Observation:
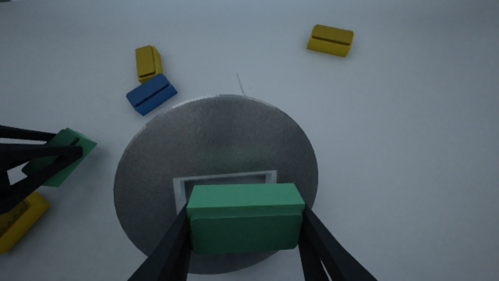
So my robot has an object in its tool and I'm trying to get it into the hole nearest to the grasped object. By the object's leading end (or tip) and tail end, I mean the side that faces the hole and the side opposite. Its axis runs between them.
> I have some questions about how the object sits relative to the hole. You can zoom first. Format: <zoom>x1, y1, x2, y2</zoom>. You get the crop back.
<zoom>170, 100, 350, 280</zoom>
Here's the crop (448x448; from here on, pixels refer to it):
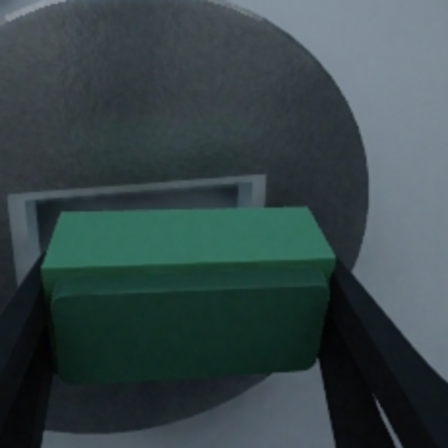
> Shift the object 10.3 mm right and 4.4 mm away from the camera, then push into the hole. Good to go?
No. That move goes the wrong way. Swing the object's tail end 7.4° right and 4.6° towards the camera, pivoting on its leading end. Shift the object 10.3 mm left and 4.4 mm away from the camera. Then slide it straight in.
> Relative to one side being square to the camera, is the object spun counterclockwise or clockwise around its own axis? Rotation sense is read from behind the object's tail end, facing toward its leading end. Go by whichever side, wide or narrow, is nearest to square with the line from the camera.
Clockwise
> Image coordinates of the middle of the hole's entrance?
(145, 242)
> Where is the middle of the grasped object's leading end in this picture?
(186, 258)
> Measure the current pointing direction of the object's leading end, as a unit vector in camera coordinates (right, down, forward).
[-0.09, -0.36, 0.93]
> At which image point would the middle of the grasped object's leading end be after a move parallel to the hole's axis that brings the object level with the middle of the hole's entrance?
(175, 222)
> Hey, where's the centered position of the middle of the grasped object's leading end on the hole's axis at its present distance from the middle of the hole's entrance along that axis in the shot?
(151, 281)
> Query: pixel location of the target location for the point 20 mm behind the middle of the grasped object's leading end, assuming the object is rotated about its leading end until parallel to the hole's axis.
(201, 313)
